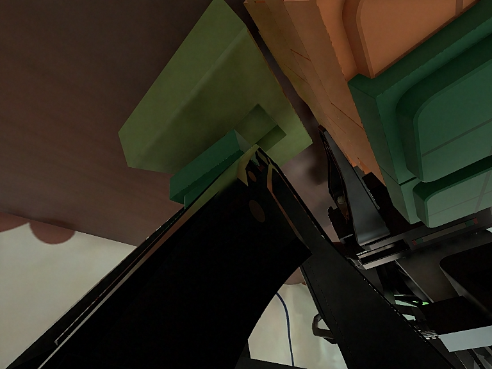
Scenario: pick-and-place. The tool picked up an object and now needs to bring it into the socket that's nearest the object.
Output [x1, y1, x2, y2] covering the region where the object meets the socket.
[40, 0, 340, 300]
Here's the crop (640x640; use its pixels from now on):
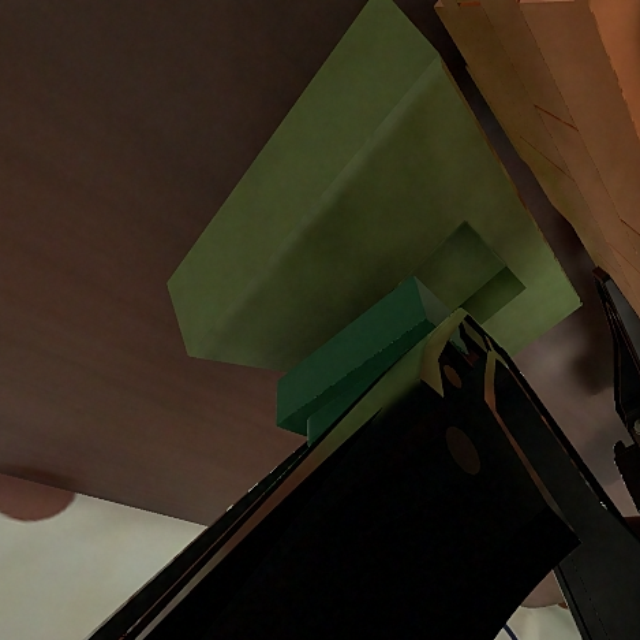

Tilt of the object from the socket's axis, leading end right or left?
right

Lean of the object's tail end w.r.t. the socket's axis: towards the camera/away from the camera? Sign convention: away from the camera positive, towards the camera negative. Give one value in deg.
-15

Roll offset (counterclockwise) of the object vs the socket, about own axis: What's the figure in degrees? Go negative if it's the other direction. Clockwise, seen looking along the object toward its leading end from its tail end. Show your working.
Across its leading end, its midline runs from (343, 411) to (468, 327)
Matched to the socket, that would run from (345, 412) to (466, 325)
So it's rolled about 2° clockwise
Answer: -2

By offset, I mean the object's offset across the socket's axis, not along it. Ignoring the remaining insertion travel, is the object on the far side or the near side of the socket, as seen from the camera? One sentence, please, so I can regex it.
It is on the near side.

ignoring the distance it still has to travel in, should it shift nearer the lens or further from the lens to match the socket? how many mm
further from the lens, 8.6 mm

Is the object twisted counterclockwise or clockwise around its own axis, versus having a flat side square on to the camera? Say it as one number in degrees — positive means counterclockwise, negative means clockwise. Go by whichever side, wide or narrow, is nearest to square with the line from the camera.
33

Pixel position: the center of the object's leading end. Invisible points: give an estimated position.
(400, 372)

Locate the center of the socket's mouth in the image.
(439, 314)

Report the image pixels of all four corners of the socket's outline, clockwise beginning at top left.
(331, 347), (465, 219), (526, 288), (423, 371)

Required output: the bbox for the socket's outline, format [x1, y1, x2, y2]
[331, 219, 526, 371]

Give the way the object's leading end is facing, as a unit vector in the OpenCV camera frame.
[-0.22, -0.79, 0.57]

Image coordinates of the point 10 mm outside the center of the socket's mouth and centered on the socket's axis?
(460, 350)

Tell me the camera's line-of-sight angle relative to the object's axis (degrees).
51 degrees

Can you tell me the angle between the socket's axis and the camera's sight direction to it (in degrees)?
60 degrees

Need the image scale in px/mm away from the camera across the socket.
2.3

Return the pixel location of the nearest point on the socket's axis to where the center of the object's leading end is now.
(464, 356)

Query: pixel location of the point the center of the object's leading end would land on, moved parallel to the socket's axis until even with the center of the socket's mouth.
(376, 325)
